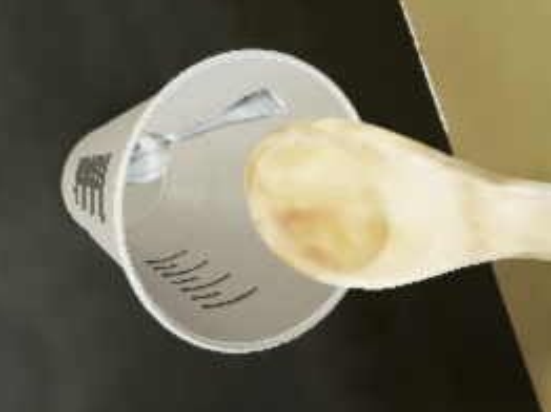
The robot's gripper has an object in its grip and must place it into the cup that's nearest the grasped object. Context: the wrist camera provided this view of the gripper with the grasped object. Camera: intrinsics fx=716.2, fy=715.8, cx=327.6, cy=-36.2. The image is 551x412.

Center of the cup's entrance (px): (259, 193)
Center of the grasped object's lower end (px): (253, 196)
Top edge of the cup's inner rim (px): (278, 57)
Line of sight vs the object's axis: 33.8°
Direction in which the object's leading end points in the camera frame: [-0.63, 0.17, 0.76]
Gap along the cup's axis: 11.2 mm
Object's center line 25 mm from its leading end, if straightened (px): (290, 200)
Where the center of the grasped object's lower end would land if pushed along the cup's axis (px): (239, 194)
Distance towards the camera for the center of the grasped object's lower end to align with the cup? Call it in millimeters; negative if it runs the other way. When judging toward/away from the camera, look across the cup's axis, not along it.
-7.6
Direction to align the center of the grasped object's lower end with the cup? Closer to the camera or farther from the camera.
Farther
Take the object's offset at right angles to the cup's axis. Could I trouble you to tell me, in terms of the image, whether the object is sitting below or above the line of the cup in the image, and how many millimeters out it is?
Below, 1.2 mm
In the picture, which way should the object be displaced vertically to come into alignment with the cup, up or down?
Up
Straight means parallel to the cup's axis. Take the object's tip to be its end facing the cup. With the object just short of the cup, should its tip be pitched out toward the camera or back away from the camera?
Back away from the camera
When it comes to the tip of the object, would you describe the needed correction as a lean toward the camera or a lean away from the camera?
Away
